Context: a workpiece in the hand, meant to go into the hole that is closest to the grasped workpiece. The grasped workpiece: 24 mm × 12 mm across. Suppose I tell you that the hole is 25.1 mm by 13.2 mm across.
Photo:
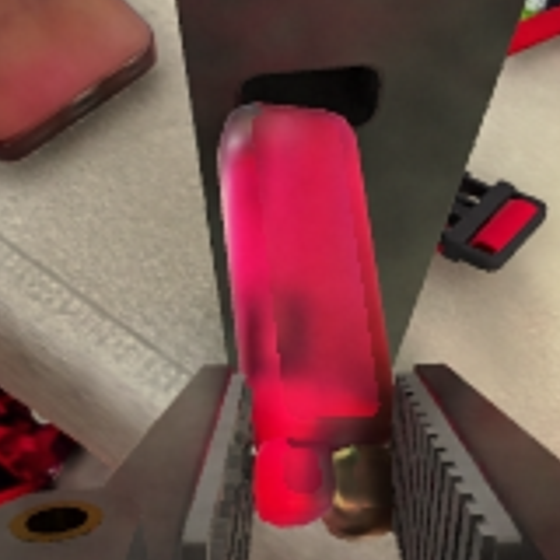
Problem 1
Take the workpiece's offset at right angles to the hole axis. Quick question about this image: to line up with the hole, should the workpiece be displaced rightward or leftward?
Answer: It should be displaced rightward.

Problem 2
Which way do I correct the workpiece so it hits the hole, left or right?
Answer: right

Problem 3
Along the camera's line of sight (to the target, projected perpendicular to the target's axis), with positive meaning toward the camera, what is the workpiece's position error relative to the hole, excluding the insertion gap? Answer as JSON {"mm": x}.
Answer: {"mm": 2.2}

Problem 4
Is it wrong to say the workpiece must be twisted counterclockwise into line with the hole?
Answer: No

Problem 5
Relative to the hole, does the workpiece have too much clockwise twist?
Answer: Yes.

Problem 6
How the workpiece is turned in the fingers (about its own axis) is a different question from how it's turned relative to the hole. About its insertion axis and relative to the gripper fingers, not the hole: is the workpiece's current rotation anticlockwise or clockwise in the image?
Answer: clockwise

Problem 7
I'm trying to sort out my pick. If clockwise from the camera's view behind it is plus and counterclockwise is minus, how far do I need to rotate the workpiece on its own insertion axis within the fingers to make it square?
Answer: -14°
